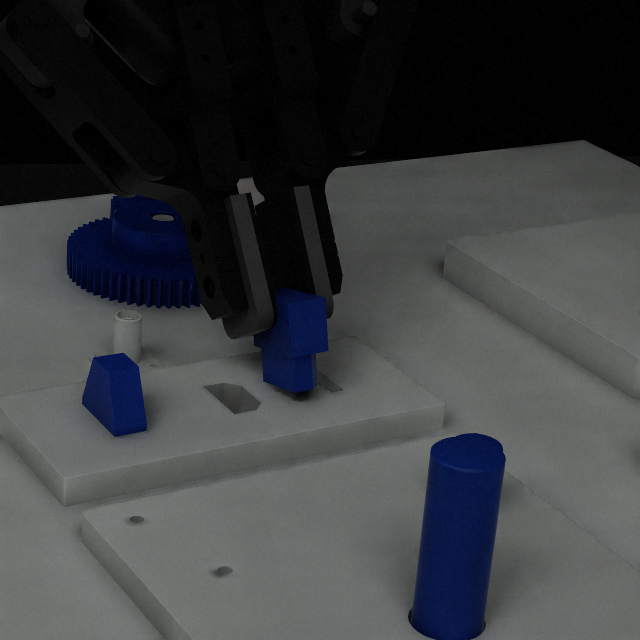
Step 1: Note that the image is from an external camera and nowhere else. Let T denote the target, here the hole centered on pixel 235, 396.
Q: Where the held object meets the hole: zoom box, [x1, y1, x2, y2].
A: [160, 210, 460, 510]
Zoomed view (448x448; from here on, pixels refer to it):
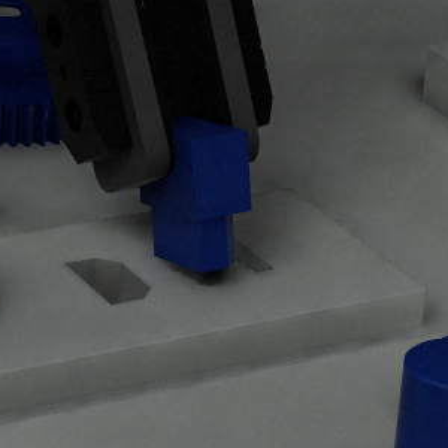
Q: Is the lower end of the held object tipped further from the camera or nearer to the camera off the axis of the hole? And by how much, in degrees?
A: 11° nearer
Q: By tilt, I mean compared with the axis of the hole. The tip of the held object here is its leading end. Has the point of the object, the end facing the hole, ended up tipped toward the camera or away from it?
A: Toward the camera
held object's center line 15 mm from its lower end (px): (194, 182)
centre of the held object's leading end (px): (198, 260)
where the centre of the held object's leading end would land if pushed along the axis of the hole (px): (197, 272)
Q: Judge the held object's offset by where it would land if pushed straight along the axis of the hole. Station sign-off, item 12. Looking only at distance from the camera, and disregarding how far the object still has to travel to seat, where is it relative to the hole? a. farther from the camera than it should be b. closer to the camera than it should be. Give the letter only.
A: a
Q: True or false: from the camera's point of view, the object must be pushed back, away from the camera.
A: False
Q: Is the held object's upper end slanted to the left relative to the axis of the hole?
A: yes
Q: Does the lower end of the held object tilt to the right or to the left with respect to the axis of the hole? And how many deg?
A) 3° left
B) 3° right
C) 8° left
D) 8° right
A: D
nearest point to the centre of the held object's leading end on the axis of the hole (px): (112, 266)
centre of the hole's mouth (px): (112, 278)
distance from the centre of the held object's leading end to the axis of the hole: 17 mm
